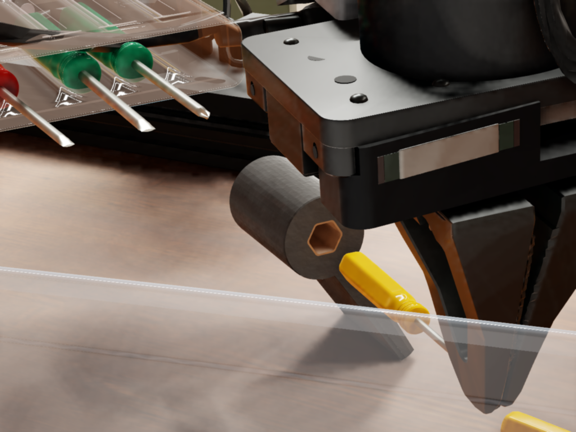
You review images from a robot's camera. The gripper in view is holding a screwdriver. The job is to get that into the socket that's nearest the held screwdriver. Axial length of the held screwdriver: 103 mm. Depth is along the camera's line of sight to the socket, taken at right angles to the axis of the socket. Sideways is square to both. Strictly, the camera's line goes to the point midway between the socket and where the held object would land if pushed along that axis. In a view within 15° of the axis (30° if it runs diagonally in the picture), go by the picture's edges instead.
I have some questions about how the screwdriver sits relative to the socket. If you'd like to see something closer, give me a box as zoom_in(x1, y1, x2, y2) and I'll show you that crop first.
zoom_in(290, 180, 450, 340)
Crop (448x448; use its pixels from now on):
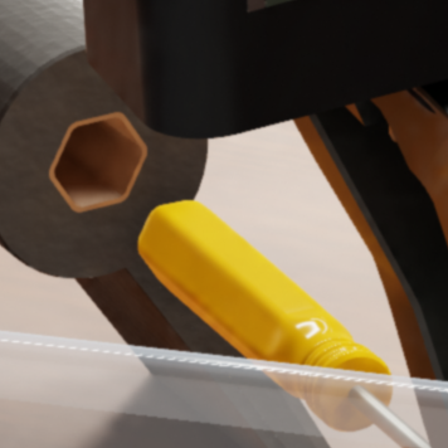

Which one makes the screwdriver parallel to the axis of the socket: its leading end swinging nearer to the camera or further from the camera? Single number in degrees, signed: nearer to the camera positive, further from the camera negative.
6

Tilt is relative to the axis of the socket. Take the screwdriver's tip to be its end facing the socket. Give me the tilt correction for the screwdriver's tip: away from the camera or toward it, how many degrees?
Toward the camera, 6°

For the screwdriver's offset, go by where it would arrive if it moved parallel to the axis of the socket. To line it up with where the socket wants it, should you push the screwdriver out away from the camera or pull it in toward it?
Pull in
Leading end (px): [171, 234]
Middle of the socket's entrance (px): [98, 162]
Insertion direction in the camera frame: [-0.42, -0.32, 0.85]
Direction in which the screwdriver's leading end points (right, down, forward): [-0.33, -0.29, 0.90]
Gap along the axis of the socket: 17.4 mm
